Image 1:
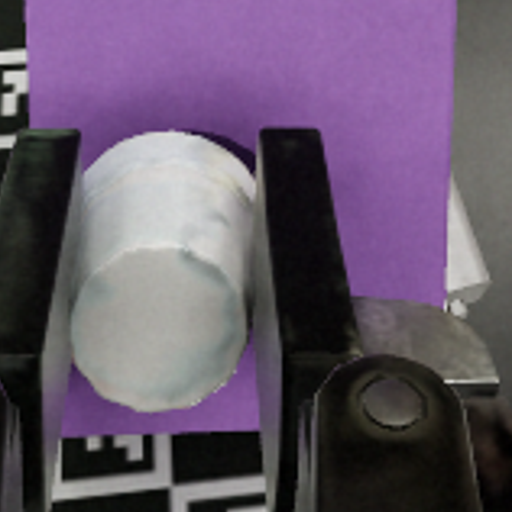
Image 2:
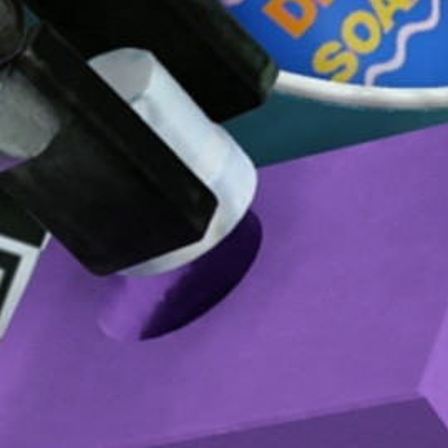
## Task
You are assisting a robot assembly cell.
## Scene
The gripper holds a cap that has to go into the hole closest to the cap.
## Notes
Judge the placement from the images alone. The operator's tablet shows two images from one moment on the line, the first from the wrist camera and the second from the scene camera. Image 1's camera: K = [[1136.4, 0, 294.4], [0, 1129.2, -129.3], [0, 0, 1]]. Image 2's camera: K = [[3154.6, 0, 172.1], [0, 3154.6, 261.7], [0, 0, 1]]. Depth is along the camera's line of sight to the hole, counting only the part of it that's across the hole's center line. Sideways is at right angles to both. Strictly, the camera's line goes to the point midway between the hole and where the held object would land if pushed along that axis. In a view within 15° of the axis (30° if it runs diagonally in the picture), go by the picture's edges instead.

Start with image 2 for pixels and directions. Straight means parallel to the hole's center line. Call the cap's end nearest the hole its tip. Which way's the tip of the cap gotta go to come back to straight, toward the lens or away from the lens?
Toward
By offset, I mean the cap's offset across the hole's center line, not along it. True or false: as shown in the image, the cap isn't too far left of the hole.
True
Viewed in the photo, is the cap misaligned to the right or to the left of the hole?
Right
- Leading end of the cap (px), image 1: [166, 226]
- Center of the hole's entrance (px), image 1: [186, 228]
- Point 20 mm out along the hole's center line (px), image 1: [182, 313]
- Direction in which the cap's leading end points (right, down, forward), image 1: [-0.08, -0.14, 0.99]
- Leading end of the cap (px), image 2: [180, 215]
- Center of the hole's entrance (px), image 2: [178, 271]
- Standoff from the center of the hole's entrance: 7.9 mm
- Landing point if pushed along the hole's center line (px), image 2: [209, 254]
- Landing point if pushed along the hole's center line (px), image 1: [169, 196]
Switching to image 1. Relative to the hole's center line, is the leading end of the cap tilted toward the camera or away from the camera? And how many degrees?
3 deg away
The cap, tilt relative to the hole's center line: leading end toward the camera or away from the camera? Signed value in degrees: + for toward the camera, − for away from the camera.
-3
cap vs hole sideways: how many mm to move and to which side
2.6 mm, right
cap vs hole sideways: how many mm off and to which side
2.6 mm, left
